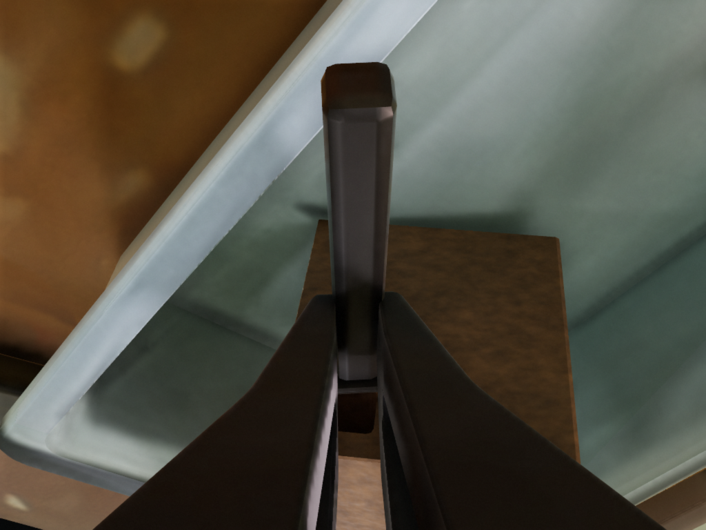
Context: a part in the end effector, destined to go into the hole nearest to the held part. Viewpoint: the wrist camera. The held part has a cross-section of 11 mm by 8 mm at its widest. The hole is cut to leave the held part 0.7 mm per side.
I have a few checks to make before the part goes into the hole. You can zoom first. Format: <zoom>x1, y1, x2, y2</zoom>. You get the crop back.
<zoom>180, 140, 530, 490</zoom>
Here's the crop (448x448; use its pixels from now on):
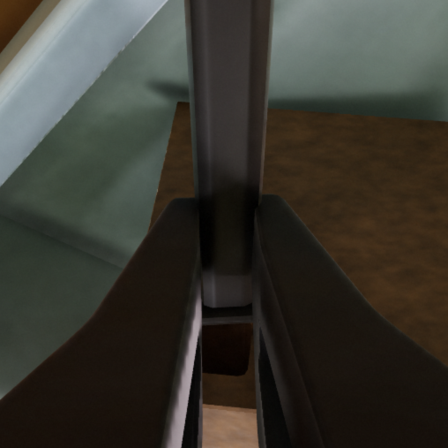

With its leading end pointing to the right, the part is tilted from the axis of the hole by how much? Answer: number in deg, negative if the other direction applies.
0

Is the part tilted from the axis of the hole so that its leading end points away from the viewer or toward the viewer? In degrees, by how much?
away, 16 degrees

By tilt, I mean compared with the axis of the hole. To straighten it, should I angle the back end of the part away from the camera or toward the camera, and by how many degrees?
Away from the camera, 16 degrees

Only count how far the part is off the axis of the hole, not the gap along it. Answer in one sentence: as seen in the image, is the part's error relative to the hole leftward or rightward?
Its error is rightward.

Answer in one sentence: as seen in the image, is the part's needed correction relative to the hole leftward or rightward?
Its needed correction is leftward.

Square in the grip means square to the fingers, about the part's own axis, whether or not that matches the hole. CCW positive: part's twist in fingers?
+2°

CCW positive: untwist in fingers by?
-2°

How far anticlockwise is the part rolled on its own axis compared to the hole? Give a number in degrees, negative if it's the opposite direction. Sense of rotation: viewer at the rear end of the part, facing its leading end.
10

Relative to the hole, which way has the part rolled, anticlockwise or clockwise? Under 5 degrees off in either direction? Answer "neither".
anticlockwise

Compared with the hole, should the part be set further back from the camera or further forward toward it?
Further forward

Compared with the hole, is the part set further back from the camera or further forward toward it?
Further back

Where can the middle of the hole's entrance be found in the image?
[203, 341]

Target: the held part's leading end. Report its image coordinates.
[215, 298]

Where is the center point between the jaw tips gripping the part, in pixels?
[226, 238]

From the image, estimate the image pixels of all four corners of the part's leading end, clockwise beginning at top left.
[172, 272], [255, 267], [260, 325], [174, 329]

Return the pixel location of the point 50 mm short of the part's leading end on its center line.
[211, 76]

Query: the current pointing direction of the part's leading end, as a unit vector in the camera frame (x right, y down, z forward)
[0.00, 0.50, 0.86]

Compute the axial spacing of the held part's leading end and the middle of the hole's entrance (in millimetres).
4.6 mm

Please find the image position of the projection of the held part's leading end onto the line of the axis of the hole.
[202, 320]

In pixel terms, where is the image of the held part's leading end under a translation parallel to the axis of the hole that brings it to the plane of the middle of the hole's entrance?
[216, 319]
